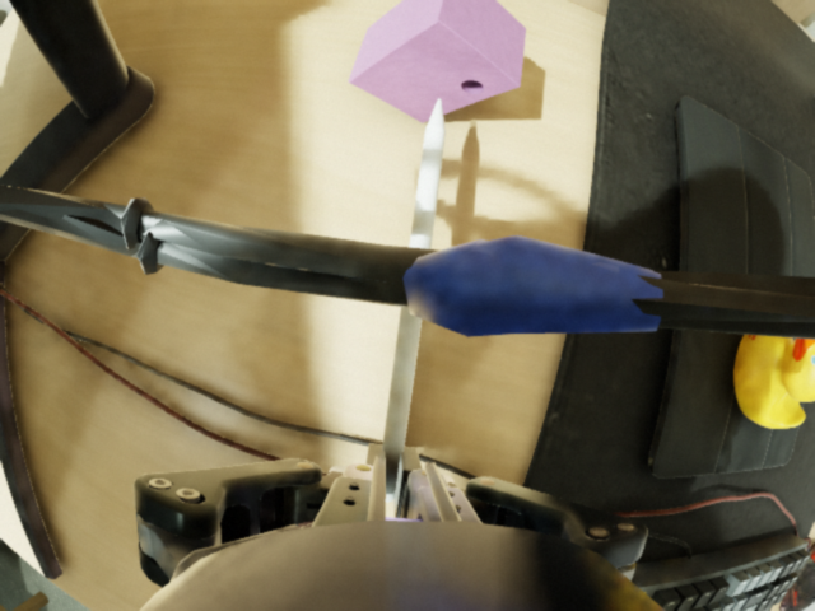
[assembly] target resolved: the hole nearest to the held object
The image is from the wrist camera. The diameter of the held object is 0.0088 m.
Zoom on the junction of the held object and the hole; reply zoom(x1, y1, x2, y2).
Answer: zoom(360, 40, 500, 180)
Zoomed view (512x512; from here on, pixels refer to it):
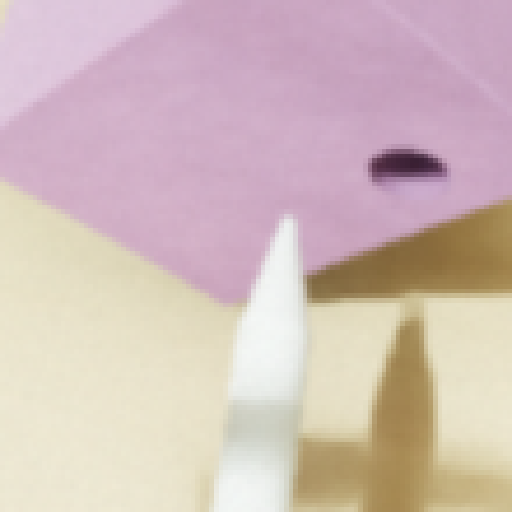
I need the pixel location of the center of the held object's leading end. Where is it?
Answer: (289, 218)
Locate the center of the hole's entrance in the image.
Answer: (411, 175)
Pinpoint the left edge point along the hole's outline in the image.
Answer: (369, 166)
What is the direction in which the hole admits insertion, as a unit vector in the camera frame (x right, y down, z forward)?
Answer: [0.21, -0.98, 0.05]
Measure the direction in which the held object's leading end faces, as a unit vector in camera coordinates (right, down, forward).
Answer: [0.13, -0.99, 0.03]
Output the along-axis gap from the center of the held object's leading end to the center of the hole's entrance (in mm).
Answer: 10.2 mm
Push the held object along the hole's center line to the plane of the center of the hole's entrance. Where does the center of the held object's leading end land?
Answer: (303, 156)
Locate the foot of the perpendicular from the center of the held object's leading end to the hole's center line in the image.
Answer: (399, 237)
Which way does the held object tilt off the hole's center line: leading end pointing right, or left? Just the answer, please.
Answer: left
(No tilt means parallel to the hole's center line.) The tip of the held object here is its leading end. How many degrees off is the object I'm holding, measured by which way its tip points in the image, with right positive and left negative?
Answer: -4°
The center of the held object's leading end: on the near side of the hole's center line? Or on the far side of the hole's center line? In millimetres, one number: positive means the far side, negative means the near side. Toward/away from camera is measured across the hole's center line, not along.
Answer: 1.0
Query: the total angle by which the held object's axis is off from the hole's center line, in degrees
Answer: 5 deg
